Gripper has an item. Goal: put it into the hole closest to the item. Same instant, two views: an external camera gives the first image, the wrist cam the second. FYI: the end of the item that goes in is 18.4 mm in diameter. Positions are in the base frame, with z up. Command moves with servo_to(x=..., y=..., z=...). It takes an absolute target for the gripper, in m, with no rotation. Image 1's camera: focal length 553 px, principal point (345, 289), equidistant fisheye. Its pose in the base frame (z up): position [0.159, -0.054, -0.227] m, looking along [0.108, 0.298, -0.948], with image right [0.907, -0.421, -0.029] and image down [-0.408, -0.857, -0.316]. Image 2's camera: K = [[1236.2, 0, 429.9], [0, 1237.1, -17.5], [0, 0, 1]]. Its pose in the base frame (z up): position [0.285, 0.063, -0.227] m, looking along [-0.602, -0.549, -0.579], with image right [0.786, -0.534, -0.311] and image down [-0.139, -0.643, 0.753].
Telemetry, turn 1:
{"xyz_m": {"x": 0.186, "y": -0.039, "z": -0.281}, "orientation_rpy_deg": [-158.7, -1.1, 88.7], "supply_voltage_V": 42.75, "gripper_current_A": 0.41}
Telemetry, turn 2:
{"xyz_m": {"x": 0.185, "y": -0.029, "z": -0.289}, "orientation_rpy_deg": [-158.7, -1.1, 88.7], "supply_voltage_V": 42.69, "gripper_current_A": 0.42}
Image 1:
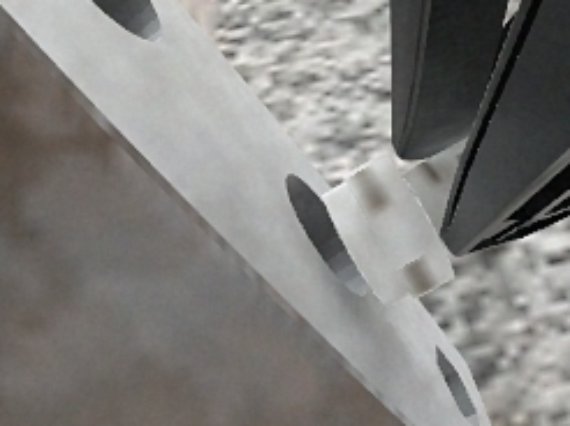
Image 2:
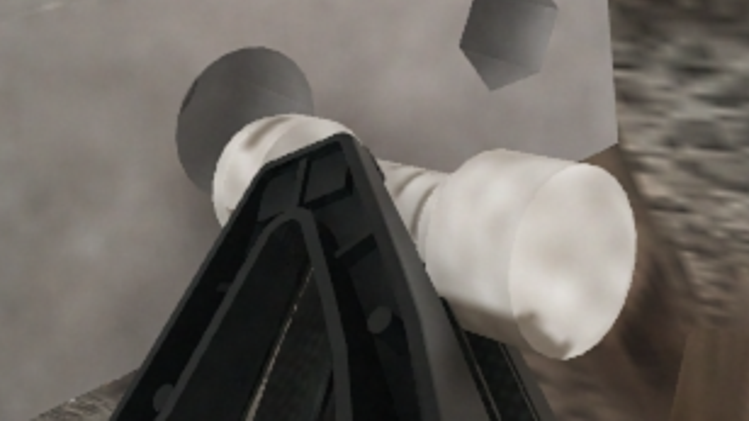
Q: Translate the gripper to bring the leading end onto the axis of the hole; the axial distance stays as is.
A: servo_to(x=0.187, y=-0.023, z=-0.293)

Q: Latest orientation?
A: [-158.7, -1.1, 88.7]
